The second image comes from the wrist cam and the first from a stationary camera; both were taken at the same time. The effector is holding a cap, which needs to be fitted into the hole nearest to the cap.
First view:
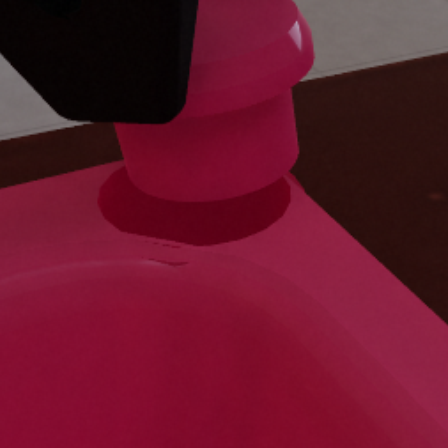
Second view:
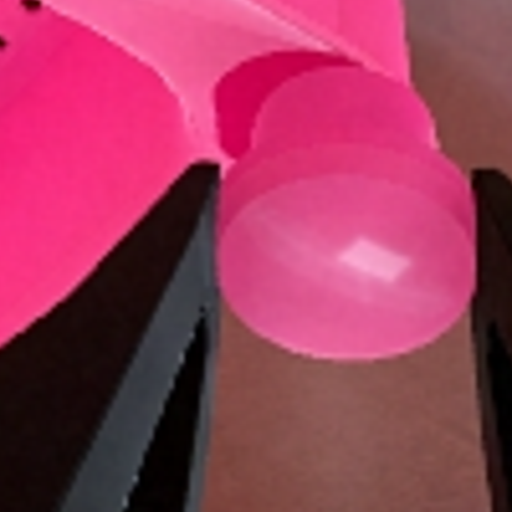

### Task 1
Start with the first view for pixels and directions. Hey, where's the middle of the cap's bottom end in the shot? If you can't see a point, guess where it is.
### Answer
[214, 158]

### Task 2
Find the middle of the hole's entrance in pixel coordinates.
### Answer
[197, 194]

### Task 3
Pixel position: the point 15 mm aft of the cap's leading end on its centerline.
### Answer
[194, 56]

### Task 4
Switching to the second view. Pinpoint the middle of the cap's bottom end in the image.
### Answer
[343, 138]

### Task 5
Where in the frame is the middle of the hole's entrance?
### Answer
[301, 118]

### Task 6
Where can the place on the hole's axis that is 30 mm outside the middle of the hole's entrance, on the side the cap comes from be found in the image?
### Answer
[302, 351]

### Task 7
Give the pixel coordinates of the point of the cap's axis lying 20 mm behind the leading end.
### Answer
[345, 272]

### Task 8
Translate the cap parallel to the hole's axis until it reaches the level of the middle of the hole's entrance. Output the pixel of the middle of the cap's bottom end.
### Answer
[342, 120]

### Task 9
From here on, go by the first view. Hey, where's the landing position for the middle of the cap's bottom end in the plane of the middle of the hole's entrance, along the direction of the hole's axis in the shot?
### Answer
[215, 176]

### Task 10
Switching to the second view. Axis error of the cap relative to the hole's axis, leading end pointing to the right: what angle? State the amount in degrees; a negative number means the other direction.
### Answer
+1

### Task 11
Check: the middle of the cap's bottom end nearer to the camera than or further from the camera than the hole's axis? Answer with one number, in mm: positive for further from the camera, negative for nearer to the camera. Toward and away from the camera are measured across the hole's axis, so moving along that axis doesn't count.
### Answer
+0.3

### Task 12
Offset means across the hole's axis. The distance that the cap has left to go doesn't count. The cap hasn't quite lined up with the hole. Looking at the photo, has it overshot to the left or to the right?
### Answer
It has overshot to the right.

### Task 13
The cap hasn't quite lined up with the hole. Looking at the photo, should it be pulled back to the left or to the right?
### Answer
It should be pulled back to the left.

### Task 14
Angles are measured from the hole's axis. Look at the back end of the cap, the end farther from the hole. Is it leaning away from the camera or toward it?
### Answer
Toward it

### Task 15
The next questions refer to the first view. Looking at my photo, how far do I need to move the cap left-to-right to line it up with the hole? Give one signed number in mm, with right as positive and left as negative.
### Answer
-2.5 mm

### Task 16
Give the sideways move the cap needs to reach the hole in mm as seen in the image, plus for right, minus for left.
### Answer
-2.5 mm
